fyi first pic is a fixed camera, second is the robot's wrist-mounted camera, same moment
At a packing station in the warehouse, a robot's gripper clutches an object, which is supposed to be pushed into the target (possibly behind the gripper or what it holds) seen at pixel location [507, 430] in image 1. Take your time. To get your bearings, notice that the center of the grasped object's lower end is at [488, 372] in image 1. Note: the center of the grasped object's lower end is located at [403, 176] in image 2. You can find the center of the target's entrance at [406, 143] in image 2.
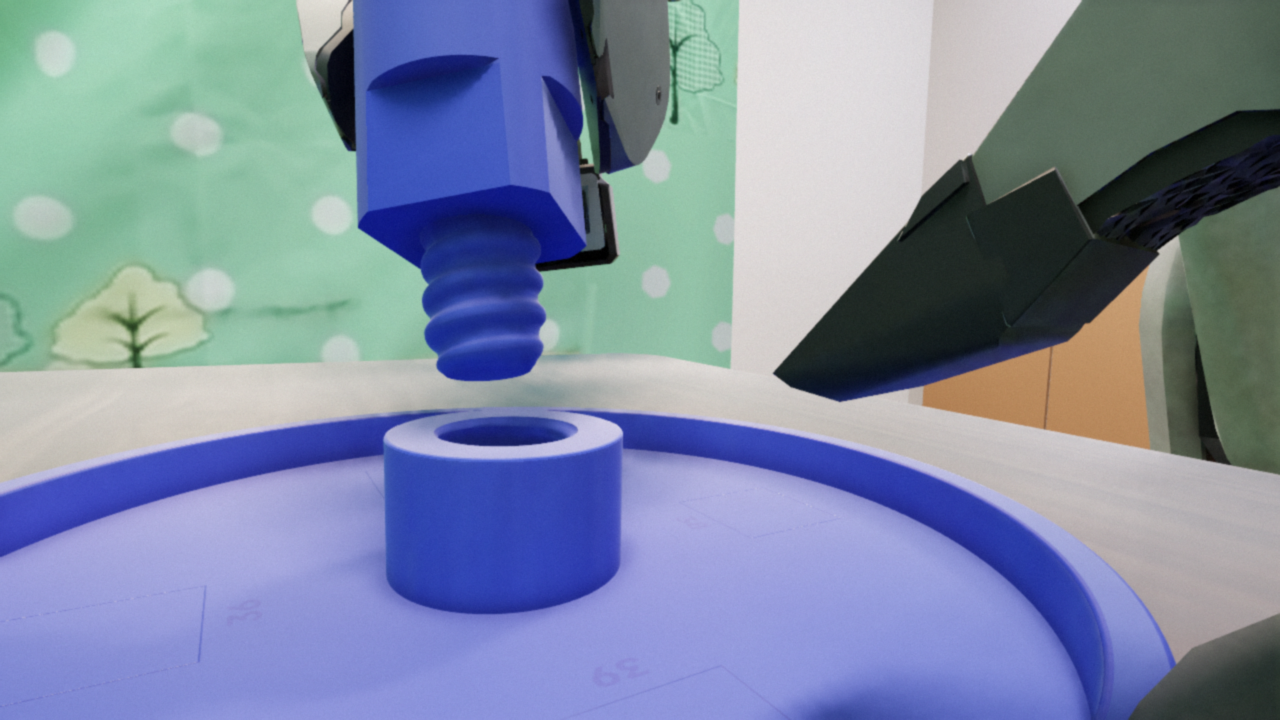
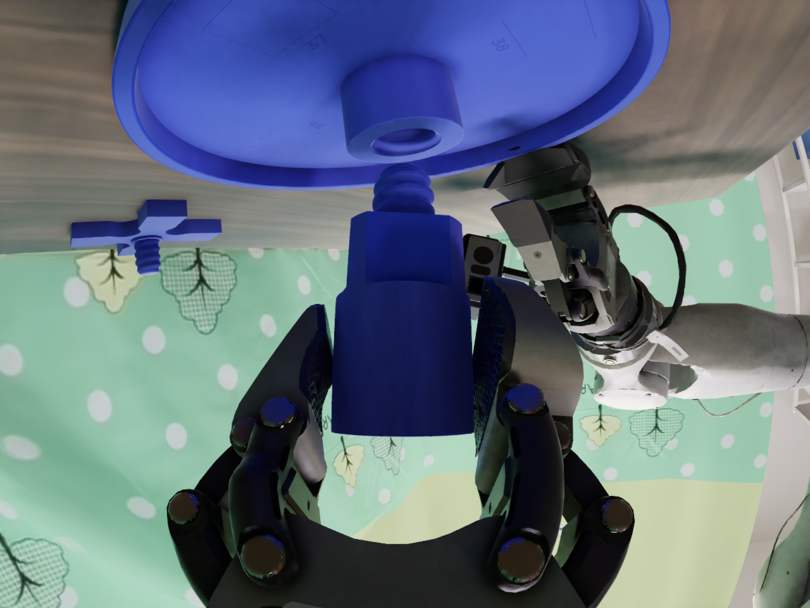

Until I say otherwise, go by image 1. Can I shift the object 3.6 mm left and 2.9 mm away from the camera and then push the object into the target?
Not yet. That move goes the wrong way. Swing the object's back end 3° right and 19° toward the camera, pivoting on its leading end. Shift the object 3.6 mm right and 2.9 mm away from the camera. Then push it straight in.
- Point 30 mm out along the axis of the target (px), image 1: [507, 268]
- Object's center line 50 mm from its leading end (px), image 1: [472, 123]
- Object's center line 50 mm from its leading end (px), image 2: [402, 305]
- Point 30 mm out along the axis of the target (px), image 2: [418, 221]
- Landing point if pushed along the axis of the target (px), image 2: [399, 148]
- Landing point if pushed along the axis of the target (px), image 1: [488, 434]
